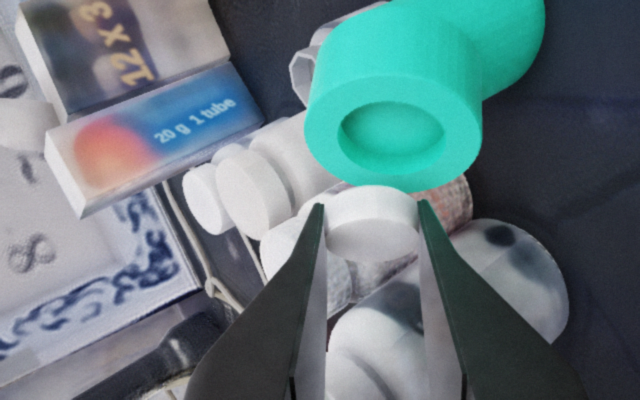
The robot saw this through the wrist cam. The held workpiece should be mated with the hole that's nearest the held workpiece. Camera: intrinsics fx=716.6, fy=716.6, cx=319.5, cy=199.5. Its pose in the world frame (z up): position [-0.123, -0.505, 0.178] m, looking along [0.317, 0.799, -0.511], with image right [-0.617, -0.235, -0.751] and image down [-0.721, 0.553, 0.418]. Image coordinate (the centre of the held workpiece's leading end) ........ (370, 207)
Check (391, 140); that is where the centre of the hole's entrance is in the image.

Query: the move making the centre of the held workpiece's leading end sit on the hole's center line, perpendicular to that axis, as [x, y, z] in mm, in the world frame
[0.1, -16.9, 0.1]

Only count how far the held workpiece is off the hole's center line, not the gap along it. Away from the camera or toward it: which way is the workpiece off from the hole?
away

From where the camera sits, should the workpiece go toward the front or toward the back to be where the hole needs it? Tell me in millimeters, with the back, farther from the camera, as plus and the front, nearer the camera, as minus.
-16.4 mm

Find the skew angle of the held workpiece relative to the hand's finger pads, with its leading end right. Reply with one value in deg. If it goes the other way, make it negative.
0

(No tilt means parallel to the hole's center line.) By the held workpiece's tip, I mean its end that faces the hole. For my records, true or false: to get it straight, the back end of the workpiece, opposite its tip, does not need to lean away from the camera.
True

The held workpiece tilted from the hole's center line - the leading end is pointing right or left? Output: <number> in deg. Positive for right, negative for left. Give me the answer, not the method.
-8

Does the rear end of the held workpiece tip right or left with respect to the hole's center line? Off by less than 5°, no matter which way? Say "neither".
Right

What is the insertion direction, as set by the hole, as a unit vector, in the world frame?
[0.68, 0.00, -0.73]

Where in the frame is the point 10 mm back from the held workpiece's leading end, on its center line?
(371, 239)

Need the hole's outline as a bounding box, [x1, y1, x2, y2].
[337, 101, 445, 174]

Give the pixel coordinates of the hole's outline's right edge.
(446, 145)

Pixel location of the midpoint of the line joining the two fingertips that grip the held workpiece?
(375, 219)

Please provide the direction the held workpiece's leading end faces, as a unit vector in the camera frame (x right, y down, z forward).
[0.00, -0.86, 0.51]

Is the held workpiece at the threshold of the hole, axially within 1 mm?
No

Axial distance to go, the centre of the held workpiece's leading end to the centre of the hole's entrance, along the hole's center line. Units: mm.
11.4 mm

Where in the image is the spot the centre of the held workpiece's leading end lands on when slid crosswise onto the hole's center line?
(388, 172)

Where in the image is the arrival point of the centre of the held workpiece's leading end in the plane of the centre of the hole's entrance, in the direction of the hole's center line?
(373, 176)
